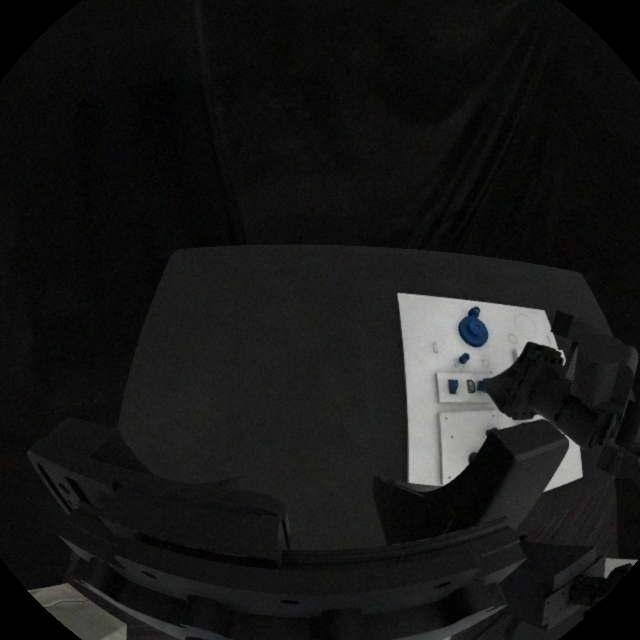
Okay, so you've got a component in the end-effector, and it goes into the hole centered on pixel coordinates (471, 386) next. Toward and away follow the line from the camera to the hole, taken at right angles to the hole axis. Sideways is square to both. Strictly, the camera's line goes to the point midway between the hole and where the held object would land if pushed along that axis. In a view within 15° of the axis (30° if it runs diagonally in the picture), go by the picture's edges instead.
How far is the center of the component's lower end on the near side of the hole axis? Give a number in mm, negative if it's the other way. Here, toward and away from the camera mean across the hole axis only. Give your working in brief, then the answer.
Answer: Leading end at (479, 386), hole at (471, 386)
Gap along the axis ≈ 3.8 mm
Pushed straight in, it lands at (478, 387)
Its miss has a component of 5.4 px to the far side
Scale that way ≈ 0.48 px/mm
Offset = 5.4 / 0.48 = 11.3 mm
Answer: -11.3
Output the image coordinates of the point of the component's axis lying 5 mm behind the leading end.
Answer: (481, 386)
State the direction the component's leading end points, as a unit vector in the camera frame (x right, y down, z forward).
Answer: [-0.22, 0.24, 0.95]
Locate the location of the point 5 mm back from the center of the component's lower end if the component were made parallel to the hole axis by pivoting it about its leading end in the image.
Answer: (480, 385)
